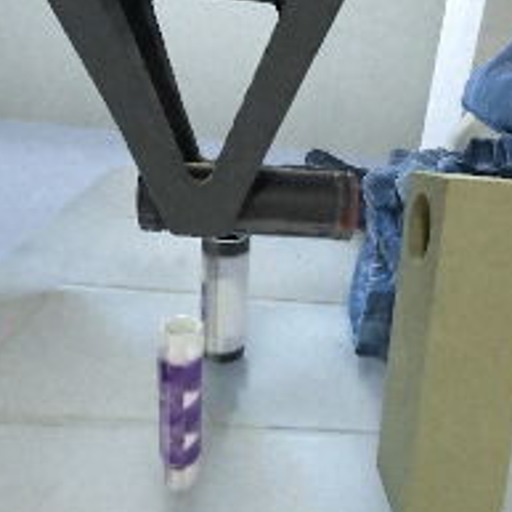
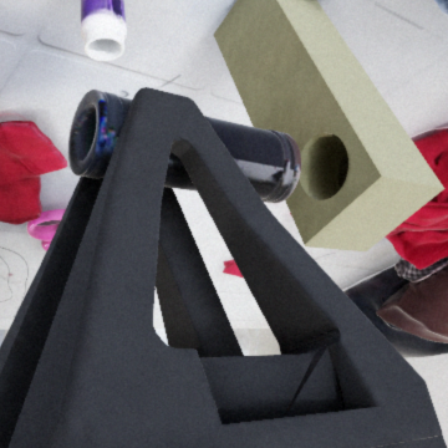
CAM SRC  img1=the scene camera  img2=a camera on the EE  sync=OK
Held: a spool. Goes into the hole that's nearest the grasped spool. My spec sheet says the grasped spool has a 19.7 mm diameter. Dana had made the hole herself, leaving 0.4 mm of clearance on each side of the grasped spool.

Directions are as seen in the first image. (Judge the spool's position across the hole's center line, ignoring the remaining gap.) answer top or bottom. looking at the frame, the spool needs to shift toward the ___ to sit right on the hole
bottom
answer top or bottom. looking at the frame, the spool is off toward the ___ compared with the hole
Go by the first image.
top
